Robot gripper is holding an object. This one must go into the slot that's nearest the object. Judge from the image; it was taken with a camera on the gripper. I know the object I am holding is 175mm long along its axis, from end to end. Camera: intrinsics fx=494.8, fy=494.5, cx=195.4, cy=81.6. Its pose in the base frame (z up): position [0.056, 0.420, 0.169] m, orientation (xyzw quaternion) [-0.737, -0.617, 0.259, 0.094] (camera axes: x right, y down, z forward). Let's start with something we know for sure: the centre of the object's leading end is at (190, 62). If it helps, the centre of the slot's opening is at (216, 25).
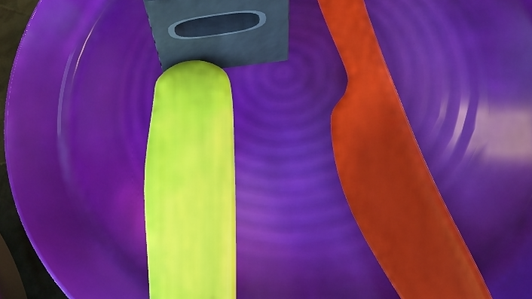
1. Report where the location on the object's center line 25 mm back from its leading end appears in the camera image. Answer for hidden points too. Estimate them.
(191, 136)
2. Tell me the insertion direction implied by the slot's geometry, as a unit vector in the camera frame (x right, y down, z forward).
[-0.05, -0.75, 0.66]
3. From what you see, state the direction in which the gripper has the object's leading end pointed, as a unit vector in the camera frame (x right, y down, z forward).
[-0.02, -0.69, 0.72]
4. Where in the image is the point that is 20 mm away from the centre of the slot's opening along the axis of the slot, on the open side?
(223, 87)
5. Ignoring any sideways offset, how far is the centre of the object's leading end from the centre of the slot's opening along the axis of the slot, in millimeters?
0.7 mm
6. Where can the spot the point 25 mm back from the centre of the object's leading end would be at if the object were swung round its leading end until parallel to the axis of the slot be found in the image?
(194, 142)
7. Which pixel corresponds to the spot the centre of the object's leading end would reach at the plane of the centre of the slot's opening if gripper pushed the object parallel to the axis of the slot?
(190, 60)
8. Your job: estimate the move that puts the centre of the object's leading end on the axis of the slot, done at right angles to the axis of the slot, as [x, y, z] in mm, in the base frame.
[-2.0, 9.8, 9.8]
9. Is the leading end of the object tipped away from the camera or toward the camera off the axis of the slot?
away
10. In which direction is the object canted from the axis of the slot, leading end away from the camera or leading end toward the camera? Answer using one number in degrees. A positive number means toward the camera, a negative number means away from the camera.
-5
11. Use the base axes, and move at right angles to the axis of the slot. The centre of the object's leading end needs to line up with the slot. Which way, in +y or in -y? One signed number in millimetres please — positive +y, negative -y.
+9.8
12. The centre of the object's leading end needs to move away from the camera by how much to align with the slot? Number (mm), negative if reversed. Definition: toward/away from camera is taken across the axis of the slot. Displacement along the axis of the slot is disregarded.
-11.8
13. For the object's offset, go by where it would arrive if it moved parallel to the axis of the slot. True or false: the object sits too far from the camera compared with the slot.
True
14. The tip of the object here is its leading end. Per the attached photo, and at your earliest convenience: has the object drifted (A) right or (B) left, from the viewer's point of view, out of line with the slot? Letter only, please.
B
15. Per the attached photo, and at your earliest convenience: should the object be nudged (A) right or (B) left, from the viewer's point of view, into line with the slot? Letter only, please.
A
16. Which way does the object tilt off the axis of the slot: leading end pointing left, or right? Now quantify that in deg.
1 degree right
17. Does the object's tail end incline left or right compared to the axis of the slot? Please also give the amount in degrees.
1 degree left
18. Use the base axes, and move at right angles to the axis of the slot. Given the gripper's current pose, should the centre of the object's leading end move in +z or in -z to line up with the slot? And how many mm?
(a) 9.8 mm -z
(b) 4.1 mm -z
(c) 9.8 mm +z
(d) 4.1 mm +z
c
